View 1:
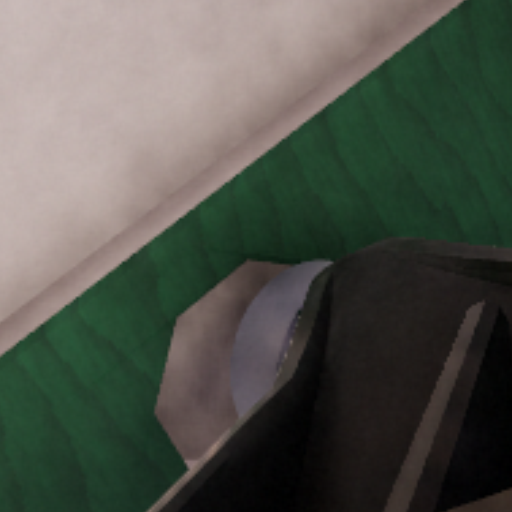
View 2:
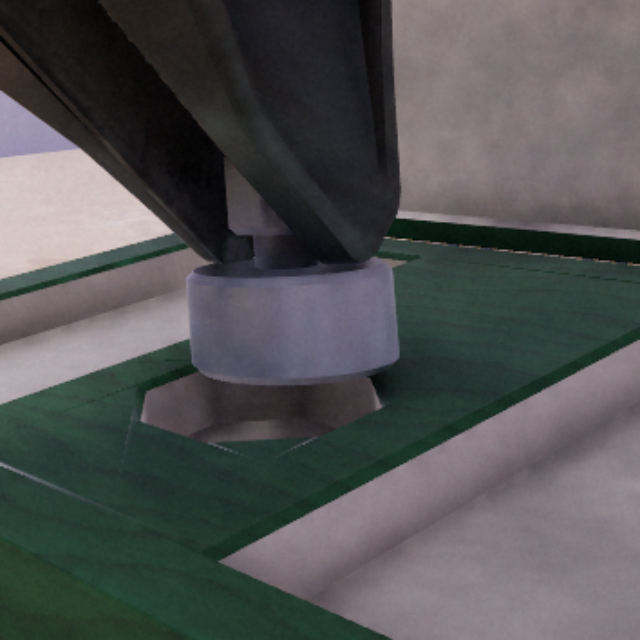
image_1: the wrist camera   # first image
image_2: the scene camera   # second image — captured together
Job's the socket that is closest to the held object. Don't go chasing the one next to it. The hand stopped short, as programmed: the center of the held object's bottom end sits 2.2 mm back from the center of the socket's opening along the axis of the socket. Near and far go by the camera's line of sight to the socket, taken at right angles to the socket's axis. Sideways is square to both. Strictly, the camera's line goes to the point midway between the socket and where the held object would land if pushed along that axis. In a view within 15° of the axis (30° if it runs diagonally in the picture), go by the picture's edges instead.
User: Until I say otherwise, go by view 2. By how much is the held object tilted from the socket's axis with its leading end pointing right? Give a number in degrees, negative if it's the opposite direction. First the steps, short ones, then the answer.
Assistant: Leading end at (294,364)
10 mm back along its center line: (288,285)
If it were straight, that would be at (287,287)
The difference has a component of 1.2 px right
At about 7.96 px/mm, that's 1.2 / 7.96 = 0.2 mm
Its rear end leans asin(0.2 / 10) = 1° that way, so its leading end points left
Answer: -1
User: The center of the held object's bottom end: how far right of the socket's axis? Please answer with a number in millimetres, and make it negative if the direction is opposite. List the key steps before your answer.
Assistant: Leading end at (294,364), socket at (257,392)
Gap along the axis ≈ 2.2 mm
Pushed straight in, it lands at (296,382)
Its miss has a component of 40.0 px right
Scale that way ≈ 8.0 px/mm
Offset = 40.0 / 8.0 = 5.0 mm
Answer: +5.0
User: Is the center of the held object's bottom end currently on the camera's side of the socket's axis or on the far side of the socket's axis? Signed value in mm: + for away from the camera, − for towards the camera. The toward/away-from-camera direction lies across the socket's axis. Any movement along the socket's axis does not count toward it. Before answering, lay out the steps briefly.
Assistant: View 2: leading end at (294,364), socket at (257,392)
View 1: leading end at (309,356), socket at (264,373)
Let g be the gap along the axis, d the offset away from view 2's camera, and s the offset to the right in view 2
s ≈ 5.0 mm
In view 2 it looks 3.1 mm out along the axis: 0.94 g + 0.33 d - 0.01 s = 3.1
In view 1 it looks -4.8 mm across the axis (down is positive): -0.94 d - 0.34 s = -4.8
Solving: g = 2.2 mm, d = 3.3 mm
Answer: +3.3
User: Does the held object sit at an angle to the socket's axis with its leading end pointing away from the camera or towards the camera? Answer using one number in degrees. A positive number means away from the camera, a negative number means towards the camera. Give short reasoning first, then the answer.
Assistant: If it were straight, the held object would be seen about 72° from end-on
It's seen about 79° from end-on
Its rear end leans 79 - 72 = 7° away from the camera, so its leading end points towards the camera
Answer: -7
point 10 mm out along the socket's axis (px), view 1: (303,396)
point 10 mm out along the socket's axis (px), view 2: (249,314)
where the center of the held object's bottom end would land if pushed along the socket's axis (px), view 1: (300,352)
